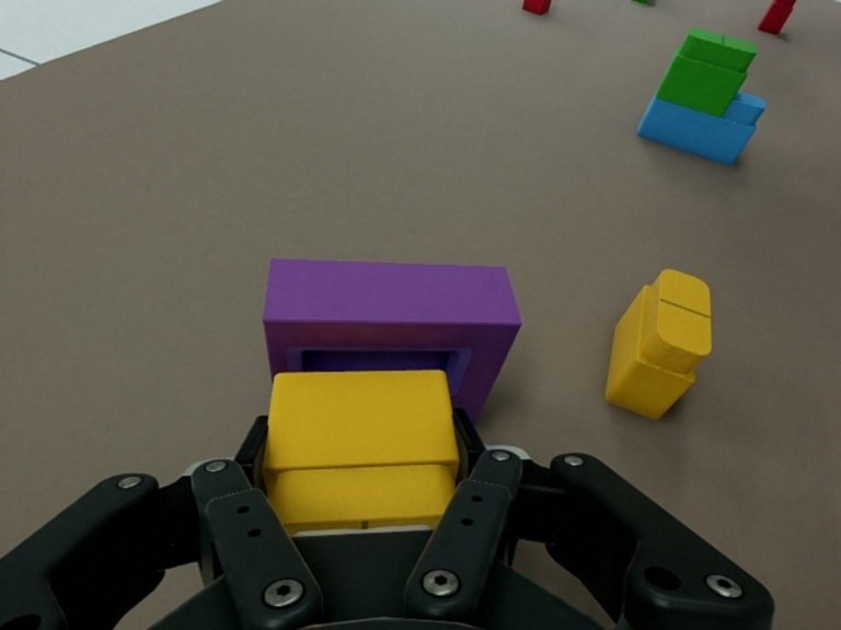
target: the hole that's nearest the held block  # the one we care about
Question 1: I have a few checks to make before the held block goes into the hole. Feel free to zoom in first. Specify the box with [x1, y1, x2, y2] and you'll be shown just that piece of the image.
[180, 280, 530, 630]
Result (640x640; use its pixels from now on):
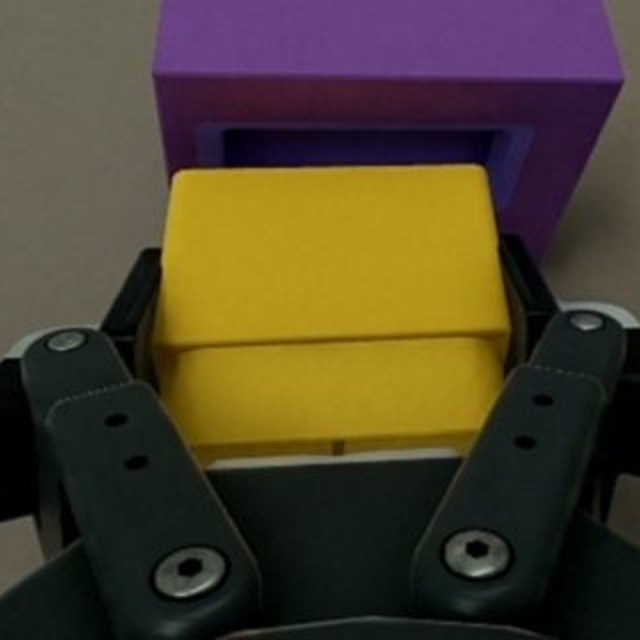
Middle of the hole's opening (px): (364, 171)
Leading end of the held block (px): (332, 216)
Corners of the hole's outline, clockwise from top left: (217, 128), (514, 130), (488, 207), (223, 209)
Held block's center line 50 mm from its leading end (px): (337, 447)
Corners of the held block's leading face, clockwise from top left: (171, 168), (487, 163), (471, 257), (186, 266)
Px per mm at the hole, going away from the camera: 2.5
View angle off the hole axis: 56 degrees
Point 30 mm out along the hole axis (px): (370, 294)
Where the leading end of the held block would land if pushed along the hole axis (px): (331, 157)
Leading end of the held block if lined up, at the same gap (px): (367, 229)
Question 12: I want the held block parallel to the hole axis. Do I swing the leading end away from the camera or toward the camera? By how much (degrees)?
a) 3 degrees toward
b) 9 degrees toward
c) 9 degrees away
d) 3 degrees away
b
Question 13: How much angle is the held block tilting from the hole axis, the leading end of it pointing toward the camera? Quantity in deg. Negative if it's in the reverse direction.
-9
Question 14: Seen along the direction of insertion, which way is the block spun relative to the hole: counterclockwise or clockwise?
It's spun counterclockwise.
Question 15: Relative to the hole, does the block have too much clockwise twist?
No.
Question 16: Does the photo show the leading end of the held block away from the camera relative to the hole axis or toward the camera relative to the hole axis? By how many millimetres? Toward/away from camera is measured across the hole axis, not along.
Toward, 6 mm
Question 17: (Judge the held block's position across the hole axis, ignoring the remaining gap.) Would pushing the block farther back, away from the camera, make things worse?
No
